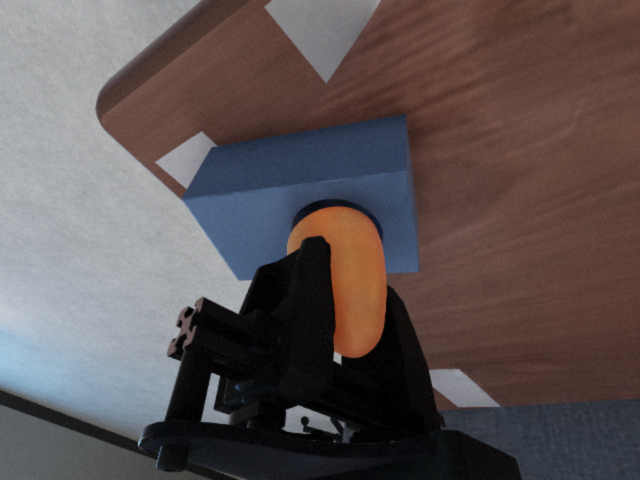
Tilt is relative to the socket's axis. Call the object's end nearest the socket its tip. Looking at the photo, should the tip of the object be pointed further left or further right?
It should be pointed further right.
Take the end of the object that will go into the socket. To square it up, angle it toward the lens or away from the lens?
Toward the lens
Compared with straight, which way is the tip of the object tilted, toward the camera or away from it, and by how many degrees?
Away from the camera, 8°
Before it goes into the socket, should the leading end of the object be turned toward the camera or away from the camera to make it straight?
toward
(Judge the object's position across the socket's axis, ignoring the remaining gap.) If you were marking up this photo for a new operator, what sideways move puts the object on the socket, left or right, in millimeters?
Right, 1.0 mm
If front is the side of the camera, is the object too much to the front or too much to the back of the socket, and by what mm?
Too much to the front, 4.7 mm.
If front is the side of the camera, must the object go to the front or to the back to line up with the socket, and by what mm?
To the back, 4.7 mm.
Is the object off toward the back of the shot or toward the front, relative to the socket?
Toward the front
